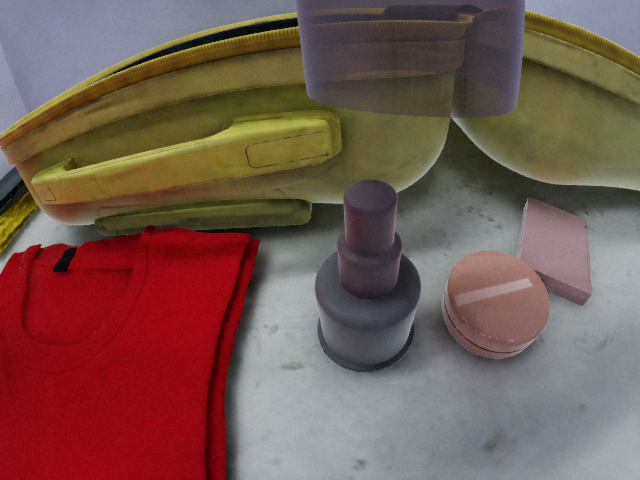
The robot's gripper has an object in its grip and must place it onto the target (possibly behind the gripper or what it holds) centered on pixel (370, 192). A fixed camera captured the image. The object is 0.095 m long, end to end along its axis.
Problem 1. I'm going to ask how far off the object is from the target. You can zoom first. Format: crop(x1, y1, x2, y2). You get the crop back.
crop(260, 0, 580, 320)
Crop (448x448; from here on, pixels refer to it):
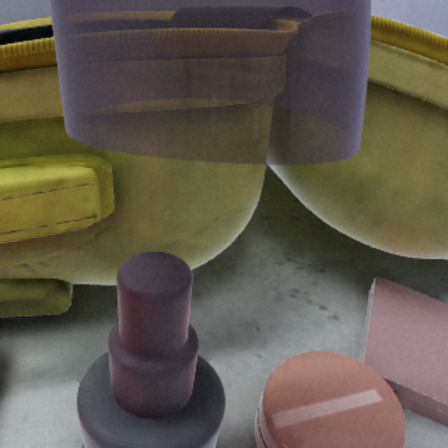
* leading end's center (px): (212, 120)
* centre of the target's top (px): (154, 269)
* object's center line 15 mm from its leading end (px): (211, 34)
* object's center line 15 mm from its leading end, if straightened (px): (213, 35)
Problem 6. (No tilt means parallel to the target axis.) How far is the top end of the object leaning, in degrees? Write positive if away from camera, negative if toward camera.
+4°
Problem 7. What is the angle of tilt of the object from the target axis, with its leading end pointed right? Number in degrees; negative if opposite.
1
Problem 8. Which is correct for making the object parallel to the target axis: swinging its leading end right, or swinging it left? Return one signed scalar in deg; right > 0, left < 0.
-1
